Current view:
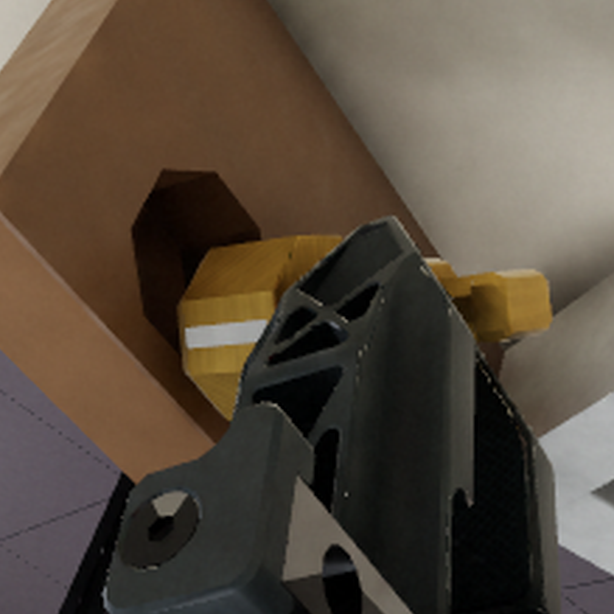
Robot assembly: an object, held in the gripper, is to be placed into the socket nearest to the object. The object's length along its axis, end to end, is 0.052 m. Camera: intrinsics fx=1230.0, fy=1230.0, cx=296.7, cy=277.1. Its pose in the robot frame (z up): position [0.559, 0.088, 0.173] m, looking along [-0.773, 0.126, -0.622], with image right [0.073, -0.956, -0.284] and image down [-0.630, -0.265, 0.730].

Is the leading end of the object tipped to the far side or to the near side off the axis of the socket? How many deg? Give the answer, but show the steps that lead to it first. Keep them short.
Leading end at (226, 333)
50 mm back along its center line: (519, 304)
If it were straight, that would be at (517, 277)
The difference has a component of 2.4 px to the near side
At about 3.26 px/mm, that's 2.4 / 3.26 = 0.7 mm
Its rear end leans asin(0.7 / 50) = 1° that way, so its leading end points to the far side
Answer: far side, 1°
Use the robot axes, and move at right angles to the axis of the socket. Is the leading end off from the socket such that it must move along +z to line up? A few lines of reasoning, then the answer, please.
Move toward the bottom of the picture ≈ -10.5 mm, along [-0.60, -0.46, 0.66]
Move to the far side ≈ 0.9 mm, along [-0.52, -0.40, -0.75]
z: -10.5 × 0.66 + 0.9 × -0.75 = -7.6 mm
Answer: no
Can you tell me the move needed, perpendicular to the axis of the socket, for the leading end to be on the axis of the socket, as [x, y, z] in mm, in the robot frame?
[5.8, 4.5, -7.6]
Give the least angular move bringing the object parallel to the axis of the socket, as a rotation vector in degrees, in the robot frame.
[3, 2, 2]
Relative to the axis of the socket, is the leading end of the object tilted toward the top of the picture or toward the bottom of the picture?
up
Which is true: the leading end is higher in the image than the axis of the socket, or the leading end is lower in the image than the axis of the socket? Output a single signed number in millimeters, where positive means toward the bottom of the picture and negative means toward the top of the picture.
+10.5
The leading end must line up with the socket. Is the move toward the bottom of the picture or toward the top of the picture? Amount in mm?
up, 10.5 mm
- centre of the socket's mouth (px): (205, 269)
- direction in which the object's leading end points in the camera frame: [-0.81, 0.10, 0.58]
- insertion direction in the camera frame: [-0.80, 0.17, 0.57]
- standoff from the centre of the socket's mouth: 2.1 mm
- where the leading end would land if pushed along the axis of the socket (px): (216, 335)
